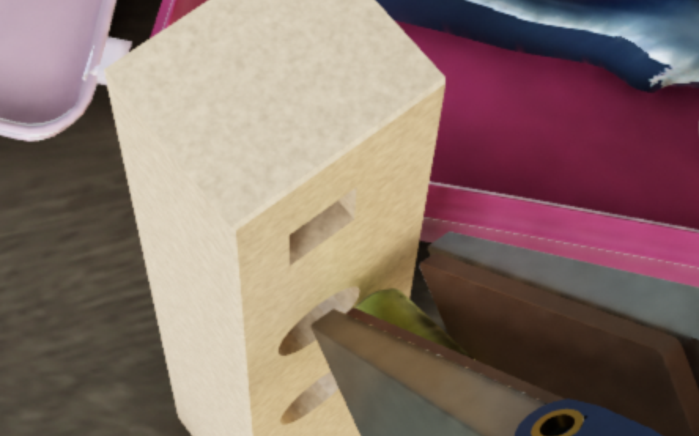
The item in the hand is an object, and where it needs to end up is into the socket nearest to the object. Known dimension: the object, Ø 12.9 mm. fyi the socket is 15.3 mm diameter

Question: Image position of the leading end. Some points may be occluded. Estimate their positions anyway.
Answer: (369, 318)
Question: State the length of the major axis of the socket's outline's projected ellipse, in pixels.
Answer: 103
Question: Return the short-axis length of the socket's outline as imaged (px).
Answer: 27
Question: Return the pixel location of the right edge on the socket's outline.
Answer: (359, 287)
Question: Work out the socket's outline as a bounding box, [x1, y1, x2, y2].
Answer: [278, 287, 359, 355]
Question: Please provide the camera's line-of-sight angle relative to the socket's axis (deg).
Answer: 75
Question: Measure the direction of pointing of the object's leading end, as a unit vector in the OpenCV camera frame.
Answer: [-0.58, -0.53, 0.61]
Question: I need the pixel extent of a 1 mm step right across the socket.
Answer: 6.8
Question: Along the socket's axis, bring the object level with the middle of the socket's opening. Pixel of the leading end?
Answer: (360, 307)
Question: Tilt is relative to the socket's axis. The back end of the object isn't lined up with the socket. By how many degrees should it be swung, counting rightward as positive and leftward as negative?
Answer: -5°
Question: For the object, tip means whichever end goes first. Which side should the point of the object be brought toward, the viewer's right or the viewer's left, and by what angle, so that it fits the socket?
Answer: The viewer's right, 5°
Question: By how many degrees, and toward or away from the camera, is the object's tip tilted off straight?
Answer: 15 degrees, away from the camera.
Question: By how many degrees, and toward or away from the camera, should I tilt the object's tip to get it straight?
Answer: 15 degrees, toward the camera.
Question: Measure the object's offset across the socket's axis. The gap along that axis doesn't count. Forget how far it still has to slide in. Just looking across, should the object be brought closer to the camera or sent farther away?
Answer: closer
